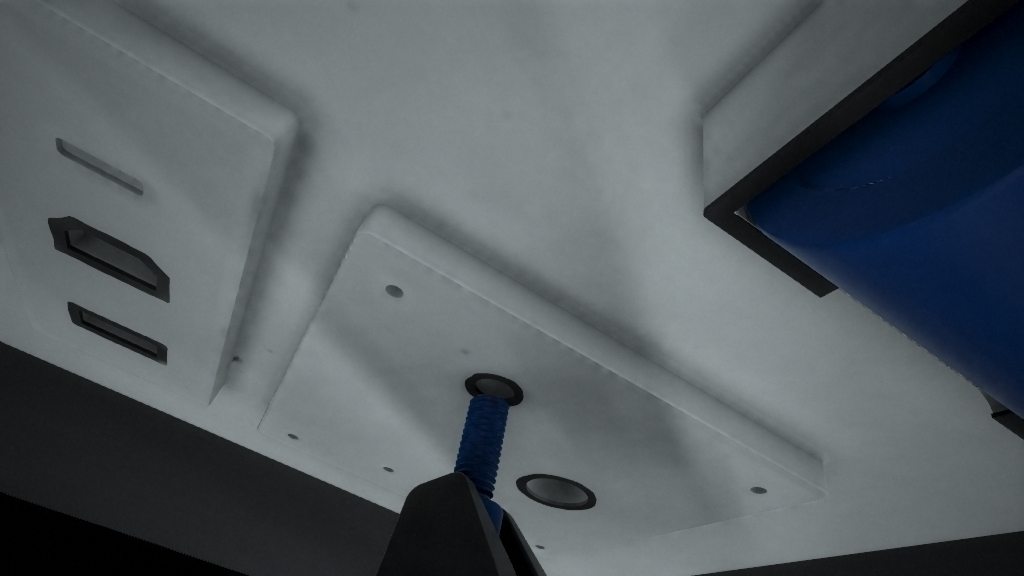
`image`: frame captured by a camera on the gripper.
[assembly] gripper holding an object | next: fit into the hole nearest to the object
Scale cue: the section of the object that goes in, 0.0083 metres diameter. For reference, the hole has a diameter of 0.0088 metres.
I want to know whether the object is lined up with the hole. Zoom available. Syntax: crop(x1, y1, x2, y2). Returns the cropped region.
crop(390, 350, 560, 520)
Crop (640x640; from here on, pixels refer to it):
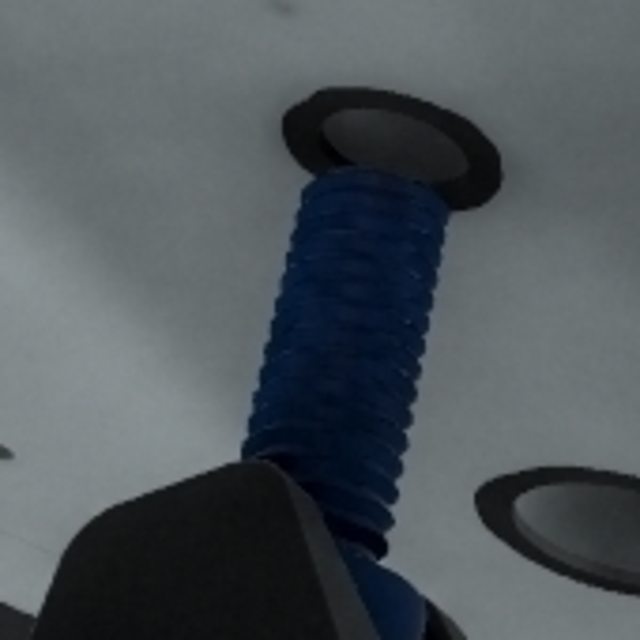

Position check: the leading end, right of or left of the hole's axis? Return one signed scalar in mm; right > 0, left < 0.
0

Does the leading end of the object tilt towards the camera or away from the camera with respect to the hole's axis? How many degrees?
1° towards

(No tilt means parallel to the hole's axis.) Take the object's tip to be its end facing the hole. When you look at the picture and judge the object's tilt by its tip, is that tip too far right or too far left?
The tip is too far left.

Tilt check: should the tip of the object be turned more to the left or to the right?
right
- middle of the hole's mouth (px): (392, 153)
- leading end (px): (376, 202)
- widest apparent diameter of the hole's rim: 157 px
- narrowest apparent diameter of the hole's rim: 79 px
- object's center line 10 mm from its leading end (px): (337, 374)
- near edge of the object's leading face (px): (387, 166)
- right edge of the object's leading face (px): (450, 220)
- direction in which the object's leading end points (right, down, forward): [0.17, -0.75, 0.64]
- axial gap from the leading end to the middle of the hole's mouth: 3 mm
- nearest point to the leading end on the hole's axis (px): (376, 207)
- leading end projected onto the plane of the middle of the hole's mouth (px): (392, 148)
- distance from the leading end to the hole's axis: 1 mm
